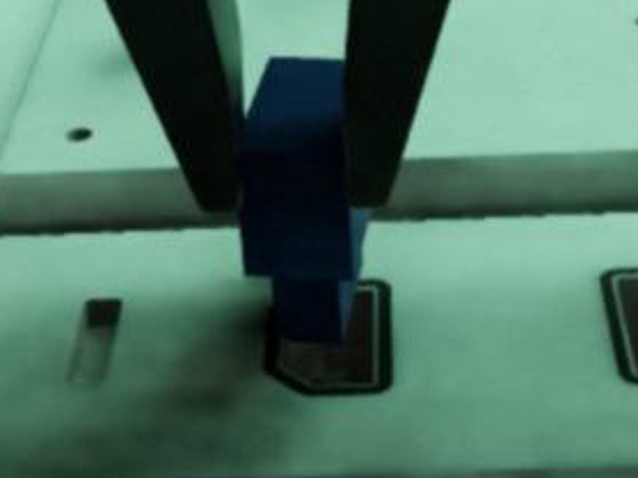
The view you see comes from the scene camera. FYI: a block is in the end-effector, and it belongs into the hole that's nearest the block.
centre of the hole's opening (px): (328, 335)
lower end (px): (319, 300)
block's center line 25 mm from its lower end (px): (307, 112)
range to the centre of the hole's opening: 20.5 cm
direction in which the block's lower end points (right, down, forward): [0.04, 0.87, 0.50]

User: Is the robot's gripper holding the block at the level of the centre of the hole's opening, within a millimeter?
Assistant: yes
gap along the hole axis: 0.8 mm
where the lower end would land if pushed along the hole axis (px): (319, 305)

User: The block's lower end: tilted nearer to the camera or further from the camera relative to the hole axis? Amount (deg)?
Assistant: further, 2 degrees

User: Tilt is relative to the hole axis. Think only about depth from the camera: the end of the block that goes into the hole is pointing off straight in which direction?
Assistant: Away from the camera

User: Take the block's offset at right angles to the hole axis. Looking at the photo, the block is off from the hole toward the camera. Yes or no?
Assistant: No

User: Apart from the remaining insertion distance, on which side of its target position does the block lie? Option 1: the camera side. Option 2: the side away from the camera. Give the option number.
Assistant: 2
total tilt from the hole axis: 2 degrees
